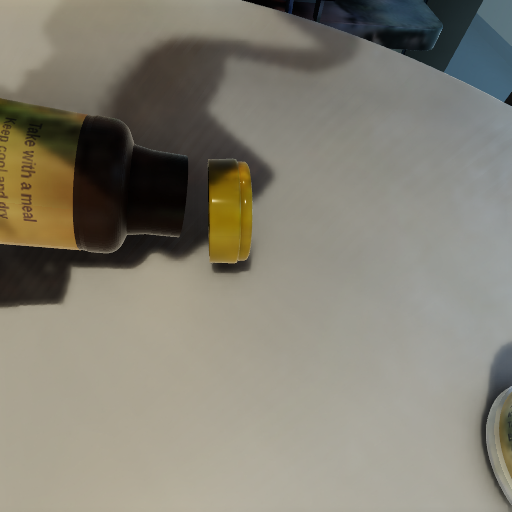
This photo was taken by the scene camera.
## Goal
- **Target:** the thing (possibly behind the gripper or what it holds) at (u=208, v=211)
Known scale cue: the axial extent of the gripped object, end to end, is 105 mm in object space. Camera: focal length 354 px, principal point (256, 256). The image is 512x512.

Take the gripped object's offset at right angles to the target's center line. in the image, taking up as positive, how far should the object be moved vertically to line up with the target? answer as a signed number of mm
-5.8 mm

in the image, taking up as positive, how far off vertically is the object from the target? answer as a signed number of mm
+5.8 mm

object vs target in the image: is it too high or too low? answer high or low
high

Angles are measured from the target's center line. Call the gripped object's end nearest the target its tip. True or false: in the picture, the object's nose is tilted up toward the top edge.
False

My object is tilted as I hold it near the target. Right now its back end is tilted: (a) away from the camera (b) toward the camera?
b

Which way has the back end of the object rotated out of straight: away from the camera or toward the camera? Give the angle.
Toward the camera, 9°

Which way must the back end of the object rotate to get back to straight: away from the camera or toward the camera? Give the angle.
Away from the camera, 9°
